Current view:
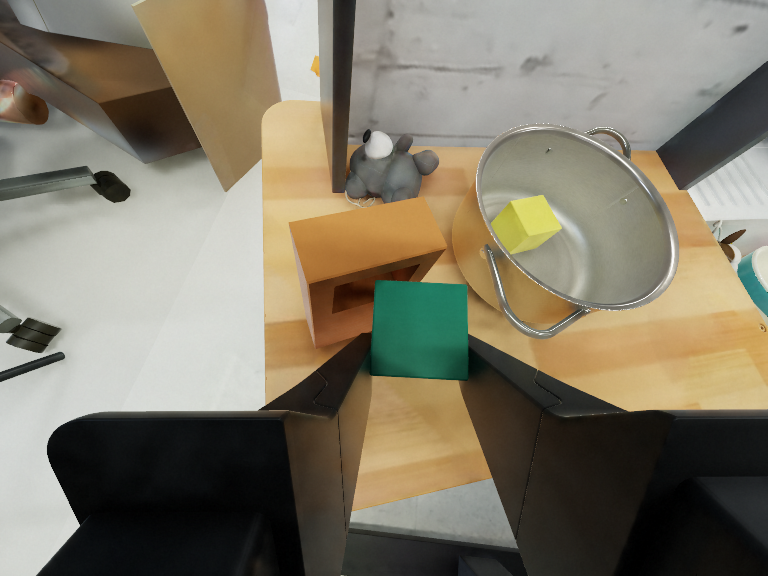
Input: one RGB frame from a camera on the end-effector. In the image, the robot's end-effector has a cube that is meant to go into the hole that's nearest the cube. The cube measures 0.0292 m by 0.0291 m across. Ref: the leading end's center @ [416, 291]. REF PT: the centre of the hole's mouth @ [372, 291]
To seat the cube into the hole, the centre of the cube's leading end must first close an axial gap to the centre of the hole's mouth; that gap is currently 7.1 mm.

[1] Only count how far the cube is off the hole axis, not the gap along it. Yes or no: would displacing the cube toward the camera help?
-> No
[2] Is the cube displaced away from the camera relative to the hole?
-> No
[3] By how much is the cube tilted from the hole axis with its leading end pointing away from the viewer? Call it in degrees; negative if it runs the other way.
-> -1
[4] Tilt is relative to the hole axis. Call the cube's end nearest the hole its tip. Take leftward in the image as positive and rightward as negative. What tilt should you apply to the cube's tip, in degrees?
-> 23°
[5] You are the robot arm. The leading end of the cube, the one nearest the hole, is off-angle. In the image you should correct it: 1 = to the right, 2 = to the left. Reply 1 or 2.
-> 2
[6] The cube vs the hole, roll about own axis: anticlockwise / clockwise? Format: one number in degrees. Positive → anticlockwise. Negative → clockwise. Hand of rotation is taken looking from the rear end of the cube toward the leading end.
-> 12
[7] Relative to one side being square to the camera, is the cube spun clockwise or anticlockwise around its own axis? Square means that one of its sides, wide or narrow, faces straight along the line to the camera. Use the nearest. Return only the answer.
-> clockwise
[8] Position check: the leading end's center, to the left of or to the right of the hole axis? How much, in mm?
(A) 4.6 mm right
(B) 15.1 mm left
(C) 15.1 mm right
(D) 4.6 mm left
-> C
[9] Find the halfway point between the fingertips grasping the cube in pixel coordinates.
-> [407, 346]
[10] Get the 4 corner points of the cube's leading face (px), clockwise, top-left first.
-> [375, 279], [467, 283], [448, 301], [377, 297]
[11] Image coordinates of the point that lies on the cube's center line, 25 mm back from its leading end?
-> [414, 362]
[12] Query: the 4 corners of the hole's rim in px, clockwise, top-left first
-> [334, 286], [420, 263], [399, 294], [331, 314]
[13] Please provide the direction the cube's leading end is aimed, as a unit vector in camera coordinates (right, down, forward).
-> [0.05, -0.97, 0.24]
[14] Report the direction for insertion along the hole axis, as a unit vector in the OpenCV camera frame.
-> [-0.34, -0.89, 0.29]
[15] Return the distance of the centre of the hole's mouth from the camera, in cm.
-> 11.3 cm
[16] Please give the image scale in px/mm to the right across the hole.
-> 2.6
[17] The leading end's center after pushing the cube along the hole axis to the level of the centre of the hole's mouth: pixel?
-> [409, 274]
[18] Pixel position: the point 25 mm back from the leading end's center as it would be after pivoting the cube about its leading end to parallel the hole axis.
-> [444, 358]
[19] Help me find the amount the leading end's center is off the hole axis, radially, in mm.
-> 15.2 mm
